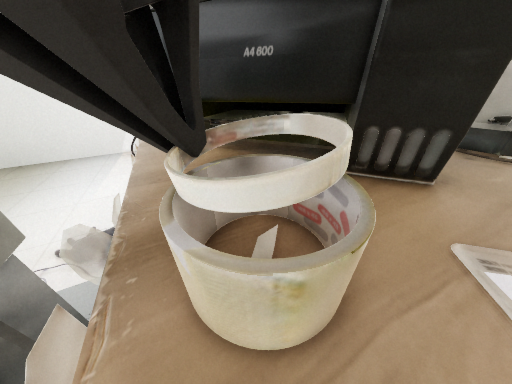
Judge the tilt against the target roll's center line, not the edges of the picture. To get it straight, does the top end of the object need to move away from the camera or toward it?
Away
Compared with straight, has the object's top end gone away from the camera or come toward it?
Toward
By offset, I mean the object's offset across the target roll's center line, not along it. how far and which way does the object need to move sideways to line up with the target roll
3.3 mm right
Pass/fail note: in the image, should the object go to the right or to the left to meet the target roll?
To the right
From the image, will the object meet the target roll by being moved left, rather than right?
No
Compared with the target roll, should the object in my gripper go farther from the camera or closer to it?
It should go closer to the camera.
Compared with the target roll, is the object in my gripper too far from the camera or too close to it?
It's too far from the camera.
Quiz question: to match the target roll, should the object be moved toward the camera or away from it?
Toward it
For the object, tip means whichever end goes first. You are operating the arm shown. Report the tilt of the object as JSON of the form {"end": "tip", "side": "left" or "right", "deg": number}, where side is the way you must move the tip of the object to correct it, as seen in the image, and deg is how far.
{"end": "tip", "side": "left", "deg": 7.9}
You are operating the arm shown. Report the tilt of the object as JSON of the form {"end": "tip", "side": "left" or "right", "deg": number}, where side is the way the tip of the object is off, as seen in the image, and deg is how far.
{"end": "tip", "side": "right", "deg": 7.9}
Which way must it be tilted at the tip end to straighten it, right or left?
left
